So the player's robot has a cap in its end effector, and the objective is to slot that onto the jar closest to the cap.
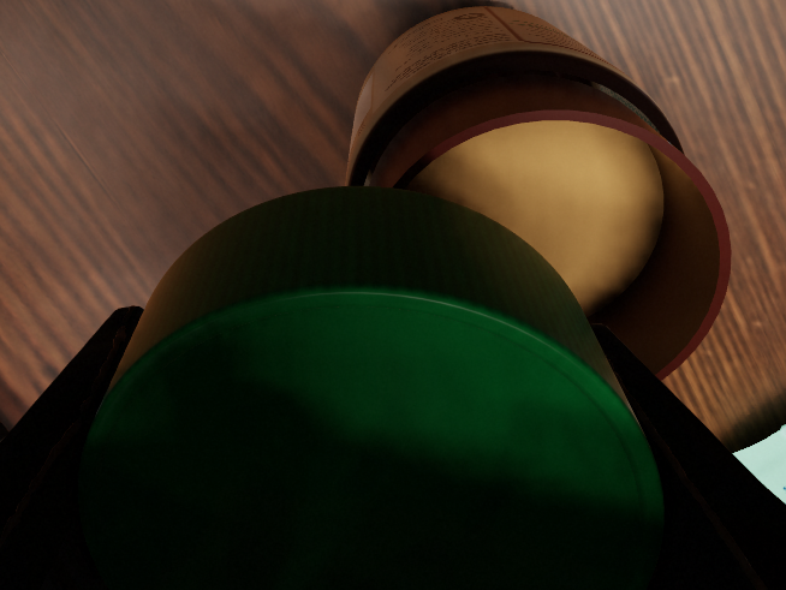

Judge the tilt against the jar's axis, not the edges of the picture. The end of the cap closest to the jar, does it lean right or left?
It leans left.
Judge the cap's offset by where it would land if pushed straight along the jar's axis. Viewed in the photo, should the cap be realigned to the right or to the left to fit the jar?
Right
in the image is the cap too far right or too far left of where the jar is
too far left
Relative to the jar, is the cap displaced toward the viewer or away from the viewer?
Away from the viewer
